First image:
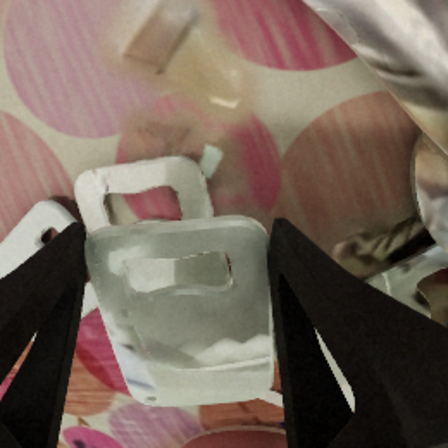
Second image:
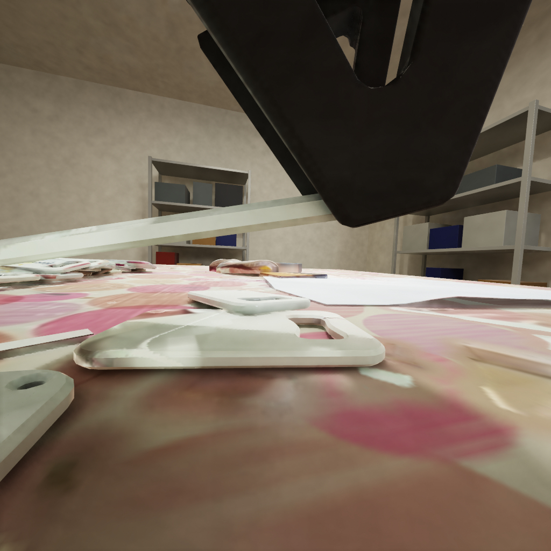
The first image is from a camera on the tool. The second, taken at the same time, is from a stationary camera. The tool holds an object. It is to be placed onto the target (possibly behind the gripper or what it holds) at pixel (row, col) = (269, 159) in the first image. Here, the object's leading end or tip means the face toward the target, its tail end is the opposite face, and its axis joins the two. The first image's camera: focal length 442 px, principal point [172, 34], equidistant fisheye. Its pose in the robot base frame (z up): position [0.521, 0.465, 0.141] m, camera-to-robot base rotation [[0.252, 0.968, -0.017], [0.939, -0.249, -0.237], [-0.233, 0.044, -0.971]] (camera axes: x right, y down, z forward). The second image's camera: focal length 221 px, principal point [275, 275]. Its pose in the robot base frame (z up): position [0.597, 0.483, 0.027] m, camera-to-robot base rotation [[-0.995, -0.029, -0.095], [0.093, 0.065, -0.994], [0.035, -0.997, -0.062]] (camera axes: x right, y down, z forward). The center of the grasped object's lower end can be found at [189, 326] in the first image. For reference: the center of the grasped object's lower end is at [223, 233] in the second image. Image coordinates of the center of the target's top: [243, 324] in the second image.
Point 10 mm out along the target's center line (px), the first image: [151, 283]
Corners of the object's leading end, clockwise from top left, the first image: [77, 224], [266, 207], [272, 389], [135, 398]
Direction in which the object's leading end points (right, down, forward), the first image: [0.04, -0.18, 0.98]
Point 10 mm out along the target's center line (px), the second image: [244, 296]
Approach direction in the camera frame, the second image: [-0.03, 1.00, 0.06]
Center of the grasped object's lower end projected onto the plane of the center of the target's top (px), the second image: [221, 340]
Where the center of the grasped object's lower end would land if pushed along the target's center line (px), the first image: [206, 276]

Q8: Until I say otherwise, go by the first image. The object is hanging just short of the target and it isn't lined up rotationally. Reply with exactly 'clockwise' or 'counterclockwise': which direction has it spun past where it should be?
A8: clockwise

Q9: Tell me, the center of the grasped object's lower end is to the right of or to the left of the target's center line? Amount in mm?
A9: Right, 17 mm

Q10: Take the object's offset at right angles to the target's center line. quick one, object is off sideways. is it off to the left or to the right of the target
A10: to the right

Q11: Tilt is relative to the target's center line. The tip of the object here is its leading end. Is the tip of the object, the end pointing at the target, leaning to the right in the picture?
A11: No

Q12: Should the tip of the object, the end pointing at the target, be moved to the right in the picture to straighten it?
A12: Yes

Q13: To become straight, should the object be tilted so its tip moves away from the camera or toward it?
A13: It should be tilted so its tip moves away from the camera.

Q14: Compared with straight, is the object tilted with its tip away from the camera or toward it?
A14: It's tilted with its tip toward the camera.

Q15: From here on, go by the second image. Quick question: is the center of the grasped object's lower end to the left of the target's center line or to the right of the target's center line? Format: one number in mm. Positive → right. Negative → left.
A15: -7

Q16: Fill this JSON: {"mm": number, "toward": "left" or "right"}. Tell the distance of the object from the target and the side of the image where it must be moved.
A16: {"mm": 7, "toward": "right"}
